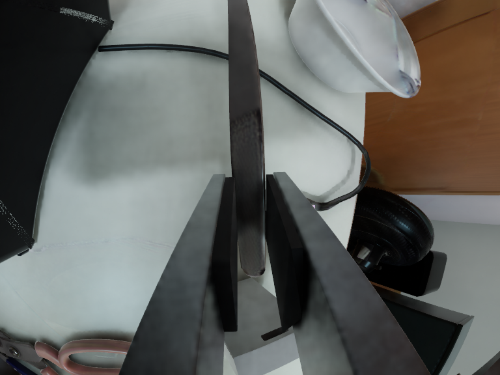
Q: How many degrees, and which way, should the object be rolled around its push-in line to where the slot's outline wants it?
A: 37° counterclockwise.
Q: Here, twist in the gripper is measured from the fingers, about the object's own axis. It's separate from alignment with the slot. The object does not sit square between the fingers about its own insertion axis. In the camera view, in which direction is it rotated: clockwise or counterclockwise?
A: Clockwise
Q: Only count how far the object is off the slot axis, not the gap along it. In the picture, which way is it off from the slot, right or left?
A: left
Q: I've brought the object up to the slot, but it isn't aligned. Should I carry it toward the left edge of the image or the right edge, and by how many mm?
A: The right edge, 4.9 mm
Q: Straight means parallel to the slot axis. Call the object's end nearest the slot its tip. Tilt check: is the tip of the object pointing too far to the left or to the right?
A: left
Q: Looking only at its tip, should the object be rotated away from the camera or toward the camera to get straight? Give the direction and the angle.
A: Toward the camera, 9°
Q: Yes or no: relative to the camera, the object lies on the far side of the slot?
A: Yes
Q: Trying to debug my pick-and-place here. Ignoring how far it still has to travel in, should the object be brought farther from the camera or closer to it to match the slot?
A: Closer
